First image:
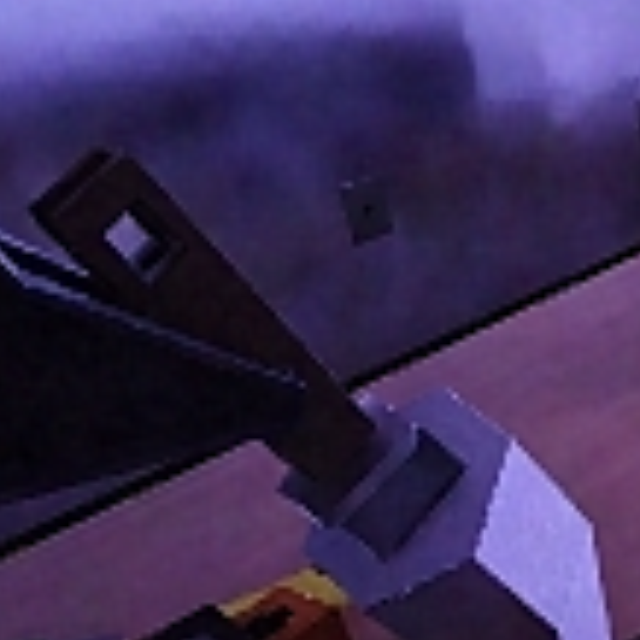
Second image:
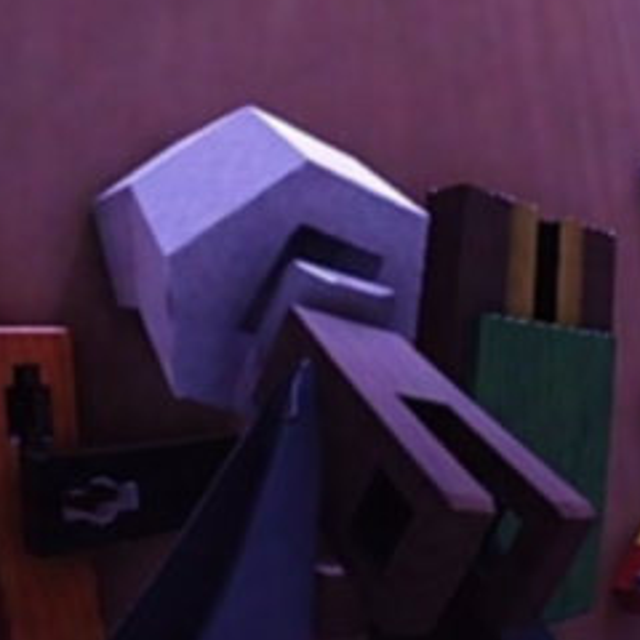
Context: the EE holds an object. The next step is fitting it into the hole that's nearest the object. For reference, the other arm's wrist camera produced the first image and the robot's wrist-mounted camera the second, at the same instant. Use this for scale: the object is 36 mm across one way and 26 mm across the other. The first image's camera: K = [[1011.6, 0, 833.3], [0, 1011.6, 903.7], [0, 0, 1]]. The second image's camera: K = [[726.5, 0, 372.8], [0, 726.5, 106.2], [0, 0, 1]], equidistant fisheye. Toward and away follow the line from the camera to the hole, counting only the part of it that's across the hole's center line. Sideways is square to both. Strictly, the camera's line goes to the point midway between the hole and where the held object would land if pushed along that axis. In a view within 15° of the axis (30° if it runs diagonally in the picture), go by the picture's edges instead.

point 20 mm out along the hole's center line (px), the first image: (350, 449)
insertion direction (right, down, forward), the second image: [-0.47, -0.28, 0.84]
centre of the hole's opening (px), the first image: (402, 495)

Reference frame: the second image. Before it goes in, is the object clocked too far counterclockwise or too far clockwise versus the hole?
counterclockwise

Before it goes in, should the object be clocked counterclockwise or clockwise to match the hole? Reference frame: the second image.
clockwise
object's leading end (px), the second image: (311, 346)
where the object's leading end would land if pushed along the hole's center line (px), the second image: (289, 318)
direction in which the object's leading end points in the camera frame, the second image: [-0.37, -0.10, 0.92]

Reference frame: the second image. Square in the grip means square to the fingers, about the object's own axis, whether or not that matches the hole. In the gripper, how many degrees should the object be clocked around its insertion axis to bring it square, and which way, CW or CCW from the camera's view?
5° CW

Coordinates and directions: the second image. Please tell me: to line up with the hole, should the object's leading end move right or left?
right
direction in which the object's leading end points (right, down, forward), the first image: [0.37, 0.43, 0.82]

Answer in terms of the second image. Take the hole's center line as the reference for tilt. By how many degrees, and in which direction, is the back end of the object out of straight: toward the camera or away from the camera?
13°, toward the camera

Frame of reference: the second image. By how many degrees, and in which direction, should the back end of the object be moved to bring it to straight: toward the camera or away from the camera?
13°, away from the camera
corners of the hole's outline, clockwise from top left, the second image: (297, 221), (387, 258), (311, 382), (218, 357)
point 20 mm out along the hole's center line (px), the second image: (342, 354)

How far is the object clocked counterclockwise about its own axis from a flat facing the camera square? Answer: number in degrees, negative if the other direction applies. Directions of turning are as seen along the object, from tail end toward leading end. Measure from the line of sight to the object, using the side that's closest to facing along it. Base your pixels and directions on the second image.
35
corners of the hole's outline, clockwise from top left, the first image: (419, 425), (470, 466), (384, 567), (337, 522)
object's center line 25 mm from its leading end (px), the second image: (350, 398)
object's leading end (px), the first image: (358, 474)
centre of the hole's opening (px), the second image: (304, 308)
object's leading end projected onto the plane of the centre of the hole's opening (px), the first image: (390, 501)
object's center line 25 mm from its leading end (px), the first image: (285, 399)

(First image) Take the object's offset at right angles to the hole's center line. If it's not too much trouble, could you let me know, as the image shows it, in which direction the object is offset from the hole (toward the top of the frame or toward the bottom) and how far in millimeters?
Toward the bottom of the frame, 4 mm
